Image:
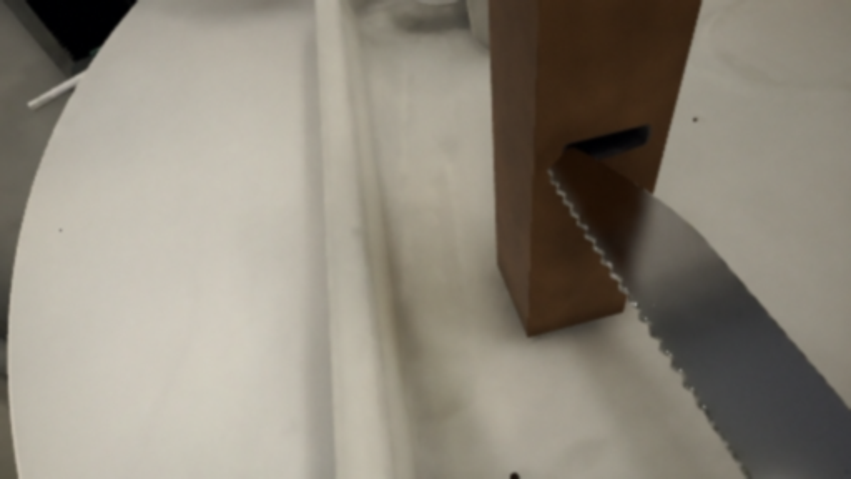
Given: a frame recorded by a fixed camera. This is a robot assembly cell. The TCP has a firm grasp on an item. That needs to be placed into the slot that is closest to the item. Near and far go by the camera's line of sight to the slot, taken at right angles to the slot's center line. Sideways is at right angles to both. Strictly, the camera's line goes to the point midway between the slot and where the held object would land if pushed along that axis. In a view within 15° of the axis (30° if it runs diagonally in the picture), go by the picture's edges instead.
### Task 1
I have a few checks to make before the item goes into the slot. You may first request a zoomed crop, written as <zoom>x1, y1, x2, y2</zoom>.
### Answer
<zoom>390, 0, 760, 370</zoom>
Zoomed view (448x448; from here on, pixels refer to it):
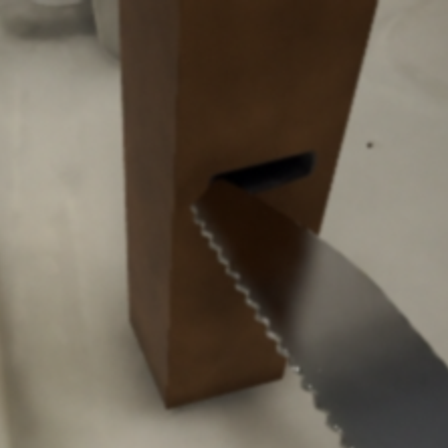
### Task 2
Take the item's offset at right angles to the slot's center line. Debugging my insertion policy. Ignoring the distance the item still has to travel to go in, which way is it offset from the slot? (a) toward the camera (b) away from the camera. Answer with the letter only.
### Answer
a
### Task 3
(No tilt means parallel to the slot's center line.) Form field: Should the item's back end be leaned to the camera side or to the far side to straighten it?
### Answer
The back end should be leaned 3.4° to the camera side.
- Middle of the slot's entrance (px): (262, 177)
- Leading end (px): (214, 183)
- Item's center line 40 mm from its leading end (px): (363, 385)
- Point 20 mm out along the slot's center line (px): (320, 258)
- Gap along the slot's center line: 0.42 cm
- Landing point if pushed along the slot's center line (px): (204, 167)
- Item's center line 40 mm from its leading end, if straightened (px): (344, 386)
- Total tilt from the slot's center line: 4.3°
